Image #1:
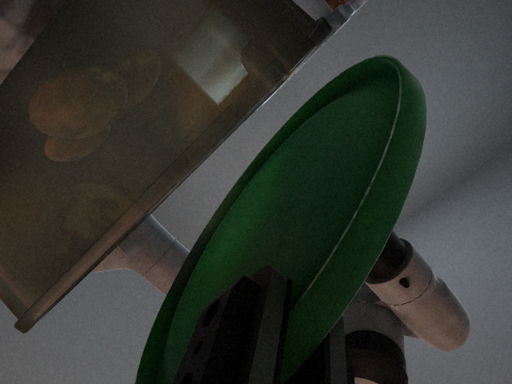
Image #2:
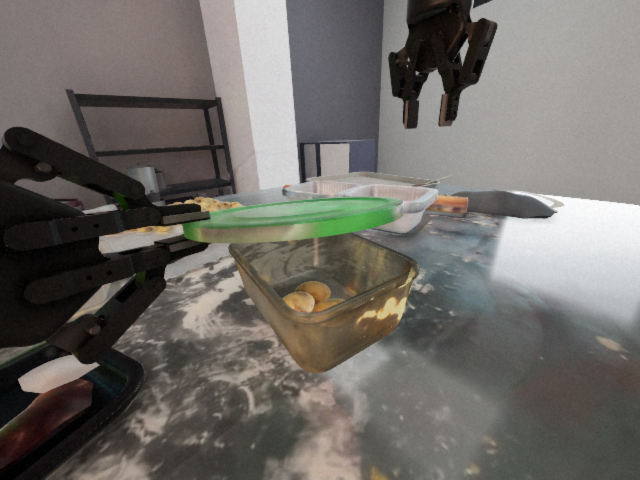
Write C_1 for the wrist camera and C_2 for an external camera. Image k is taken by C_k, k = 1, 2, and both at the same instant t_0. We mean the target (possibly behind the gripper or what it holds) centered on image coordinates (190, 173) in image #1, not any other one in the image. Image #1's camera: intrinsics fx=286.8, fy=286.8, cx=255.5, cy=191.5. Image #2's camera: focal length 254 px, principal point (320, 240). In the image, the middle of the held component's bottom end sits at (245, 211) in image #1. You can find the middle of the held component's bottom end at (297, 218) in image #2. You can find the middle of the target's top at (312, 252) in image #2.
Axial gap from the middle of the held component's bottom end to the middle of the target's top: 35.8 mm
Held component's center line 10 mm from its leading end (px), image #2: (296, 207)
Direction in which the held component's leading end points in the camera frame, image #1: [-0.79, -0.57, -0.21]
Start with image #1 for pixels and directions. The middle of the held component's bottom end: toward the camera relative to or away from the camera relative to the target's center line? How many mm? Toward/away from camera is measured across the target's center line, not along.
Toward, 11.8 mm
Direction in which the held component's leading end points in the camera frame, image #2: [0.08, 0.97, 0.22]
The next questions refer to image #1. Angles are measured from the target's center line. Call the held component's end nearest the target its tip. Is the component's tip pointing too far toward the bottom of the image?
Yes
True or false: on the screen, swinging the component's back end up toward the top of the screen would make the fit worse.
True
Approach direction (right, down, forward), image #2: [0.04, 0.93, 0.38]
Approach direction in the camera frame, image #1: [-0.69, -0.70, -0.19]
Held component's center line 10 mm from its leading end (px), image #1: (260, 221)
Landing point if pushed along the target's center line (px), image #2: (299, 251)
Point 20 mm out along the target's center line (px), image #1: (215, 197)
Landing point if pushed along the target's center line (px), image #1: (198, 164)
